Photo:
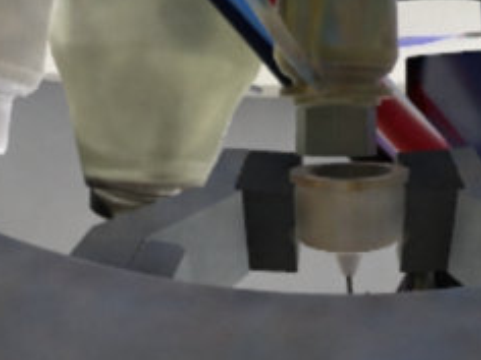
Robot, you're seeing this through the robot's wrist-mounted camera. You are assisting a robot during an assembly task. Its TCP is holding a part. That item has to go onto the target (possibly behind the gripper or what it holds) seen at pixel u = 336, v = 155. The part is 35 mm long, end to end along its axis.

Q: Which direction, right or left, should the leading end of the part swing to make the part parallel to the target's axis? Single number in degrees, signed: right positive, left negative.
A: 0
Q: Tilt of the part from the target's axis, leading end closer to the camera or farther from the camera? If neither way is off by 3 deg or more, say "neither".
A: closer
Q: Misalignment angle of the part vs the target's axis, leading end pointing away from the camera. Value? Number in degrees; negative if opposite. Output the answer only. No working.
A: -5
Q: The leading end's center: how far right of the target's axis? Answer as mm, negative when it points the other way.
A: 2.2
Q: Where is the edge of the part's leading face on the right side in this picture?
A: (407, 168)
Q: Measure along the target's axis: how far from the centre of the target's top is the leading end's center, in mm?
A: 2.5 mm
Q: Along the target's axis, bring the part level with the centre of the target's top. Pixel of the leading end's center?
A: (348, 155)
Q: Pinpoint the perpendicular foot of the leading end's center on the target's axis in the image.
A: (336, 169)
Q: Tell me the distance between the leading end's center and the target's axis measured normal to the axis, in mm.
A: 2.9
